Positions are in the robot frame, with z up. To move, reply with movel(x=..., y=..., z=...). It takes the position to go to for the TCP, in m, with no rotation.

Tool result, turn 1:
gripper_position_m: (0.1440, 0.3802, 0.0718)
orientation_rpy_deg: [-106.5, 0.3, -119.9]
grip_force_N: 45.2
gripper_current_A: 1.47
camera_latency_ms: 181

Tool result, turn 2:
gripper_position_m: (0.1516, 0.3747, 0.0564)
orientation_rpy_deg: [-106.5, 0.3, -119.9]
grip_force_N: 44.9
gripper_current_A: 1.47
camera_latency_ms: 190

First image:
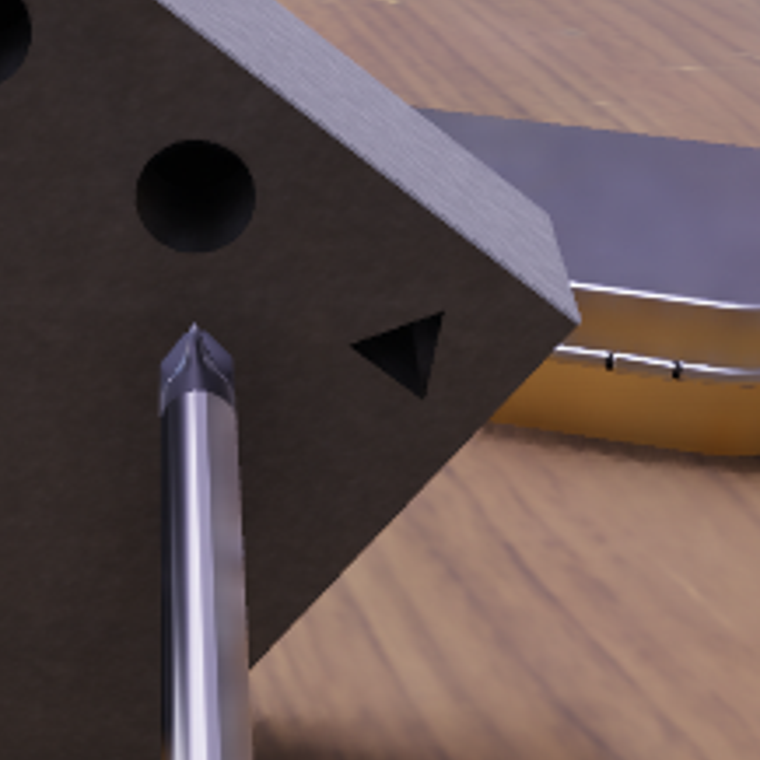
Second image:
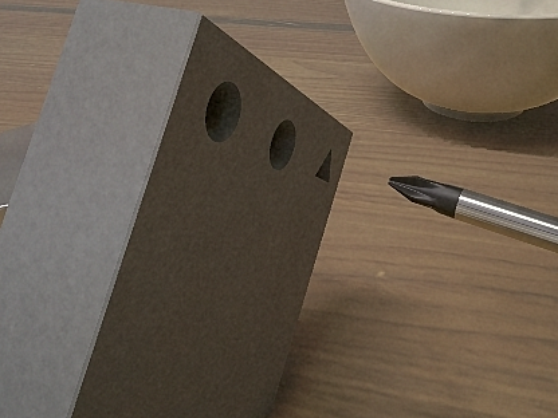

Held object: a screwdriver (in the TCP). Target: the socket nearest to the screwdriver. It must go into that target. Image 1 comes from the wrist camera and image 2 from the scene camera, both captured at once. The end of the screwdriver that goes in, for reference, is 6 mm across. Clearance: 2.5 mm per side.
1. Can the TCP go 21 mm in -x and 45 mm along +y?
movel(x=0.1306, y=0.4197, z=0.0564)
